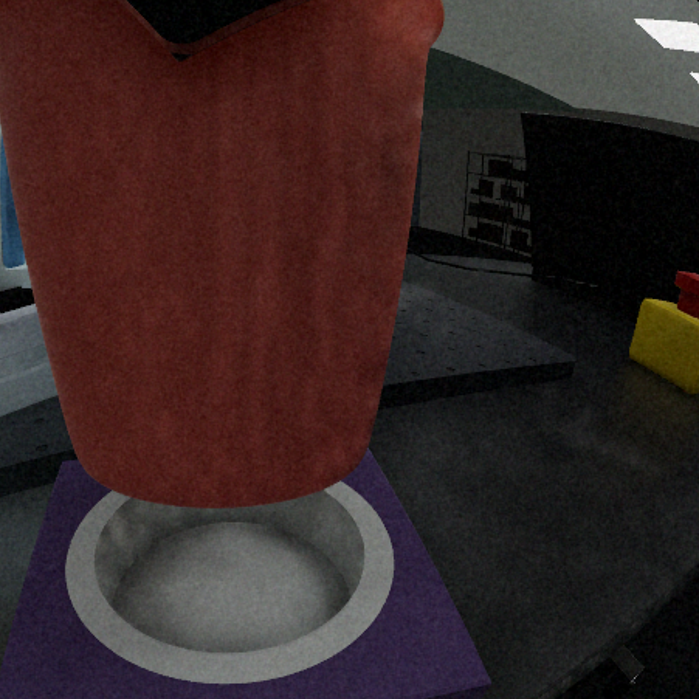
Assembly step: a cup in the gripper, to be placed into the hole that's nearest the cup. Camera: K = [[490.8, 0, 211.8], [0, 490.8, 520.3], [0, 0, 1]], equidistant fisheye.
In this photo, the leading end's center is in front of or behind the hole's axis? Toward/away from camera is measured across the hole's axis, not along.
Behind

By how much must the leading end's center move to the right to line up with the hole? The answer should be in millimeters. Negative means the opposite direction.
+1

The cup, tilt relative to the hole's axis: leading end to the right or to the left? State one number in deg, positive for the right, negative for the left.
-1

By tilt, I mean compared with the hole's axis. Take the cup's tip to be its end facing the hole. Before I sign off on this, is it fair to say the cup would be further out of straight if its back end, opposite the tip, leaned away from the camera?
Yes

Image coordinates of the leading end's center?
x=221, y=442

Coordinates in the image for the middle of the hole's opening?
x=228, y=540

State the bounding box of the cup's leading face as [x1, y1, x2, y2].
[80, 401, 363, 513]

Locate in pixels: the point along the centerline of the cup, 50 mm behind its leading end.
x=213, y=183

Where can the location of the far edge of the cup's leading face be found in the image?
x=219, y=401

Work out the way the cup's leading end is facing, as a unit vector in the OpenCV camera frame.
[0.03, 0.86, 0.52]

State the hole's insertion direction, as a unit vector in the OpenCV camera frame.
[0.05, 0.77, 0.63]

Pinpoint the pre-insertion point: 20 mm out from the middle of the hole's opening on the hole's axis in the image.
x=225, y=467

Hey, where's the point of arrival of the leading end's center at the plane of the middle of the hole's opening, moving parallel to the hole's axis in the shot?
x=226, y=538
